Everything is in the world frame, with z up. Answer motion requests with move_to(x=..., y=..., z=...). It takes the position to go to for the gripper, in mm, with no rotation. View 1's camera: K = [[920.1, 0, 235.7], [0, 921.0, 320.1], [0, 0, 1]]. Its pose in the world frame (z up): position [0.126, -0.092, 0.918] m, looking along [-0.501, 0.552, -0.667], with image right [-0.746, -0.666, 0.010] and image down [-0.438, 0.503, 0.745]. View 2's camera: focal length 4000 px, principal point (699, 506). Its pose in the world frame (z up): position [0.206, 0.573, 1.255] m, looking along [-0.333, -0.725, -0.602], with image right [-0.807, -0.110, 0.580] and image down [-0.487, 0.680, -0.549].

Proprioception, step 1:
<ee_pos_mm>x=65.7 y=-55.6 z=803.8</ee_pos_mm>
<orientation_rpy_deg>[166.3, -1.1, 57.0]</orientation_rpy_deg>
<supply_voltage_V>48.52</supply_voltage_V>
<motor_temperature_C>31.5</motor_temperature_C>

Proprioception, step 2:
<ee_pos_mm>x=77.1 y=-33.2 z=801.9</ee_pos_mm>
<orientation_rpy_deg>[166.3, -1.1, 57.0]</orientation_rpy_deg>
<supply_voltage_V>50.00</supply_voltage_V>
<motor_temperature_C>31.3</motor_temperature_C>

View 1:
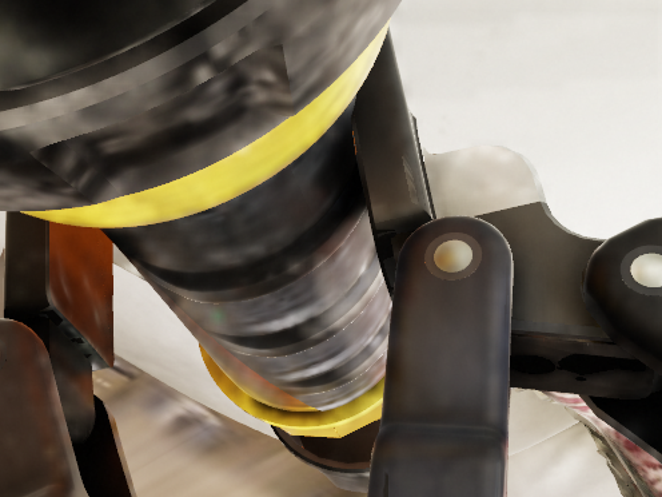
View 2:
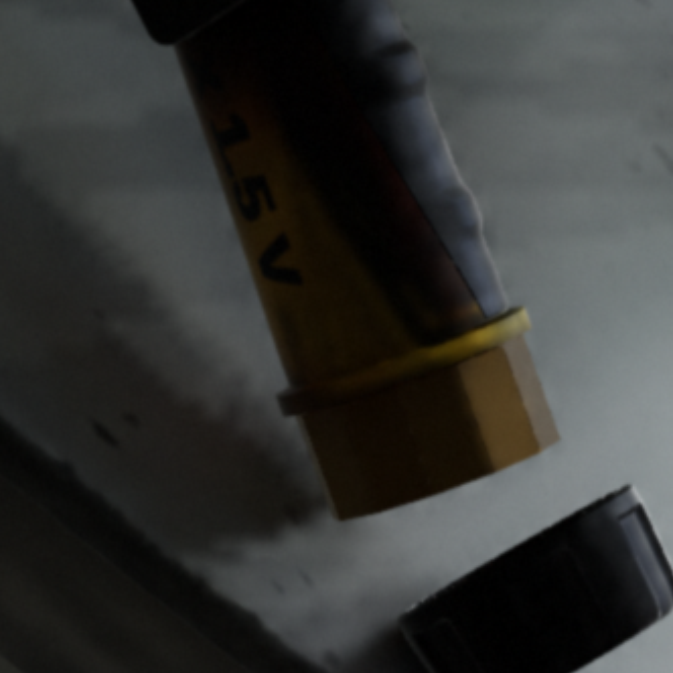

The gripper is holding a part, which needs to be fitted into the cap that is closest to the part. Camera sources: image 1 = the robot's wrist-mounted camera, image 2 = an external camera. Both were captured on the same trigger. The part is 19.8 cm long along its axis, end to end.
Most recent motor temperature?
31.3 C

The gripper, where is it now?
x=77.1 y=-33.2 z=801.9

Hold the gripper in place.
move_to(x=77.1, y=-33.2, z=801.9)

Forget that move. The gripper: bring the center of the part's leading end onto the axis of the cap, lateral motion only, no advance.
move_to(x=74.1, y=-37.7, z=802.9)
